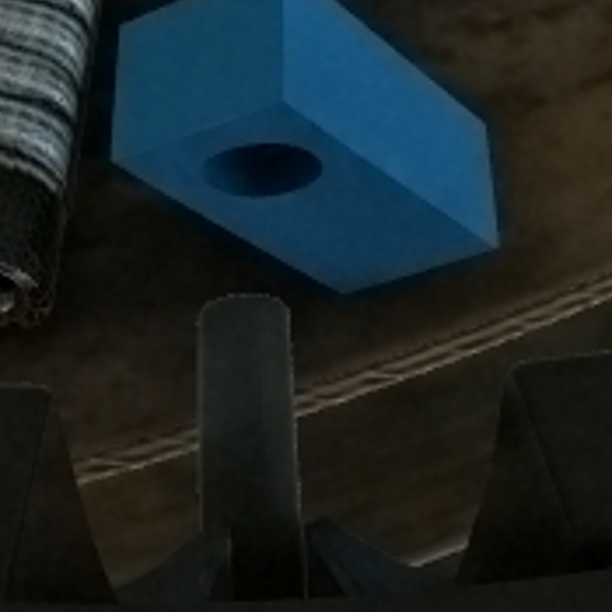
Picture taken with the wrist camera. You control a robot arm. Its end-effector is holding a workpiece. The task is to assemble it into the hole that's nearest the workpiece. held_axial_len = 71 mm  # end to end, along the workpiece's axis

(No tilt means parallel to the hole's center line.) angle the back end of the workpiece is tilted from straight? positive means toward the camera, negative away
-3°

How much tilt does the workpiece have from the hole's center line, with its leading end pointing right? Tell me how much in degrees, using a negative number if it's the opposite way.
-2

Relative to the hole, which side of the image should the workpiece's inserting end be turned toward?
Right
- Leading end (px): (243, 303)
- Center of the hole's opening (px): (261, 171)
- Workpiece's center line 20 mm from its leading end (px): (248, 455)
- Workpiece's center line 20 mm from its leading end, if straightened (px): (242, 453)
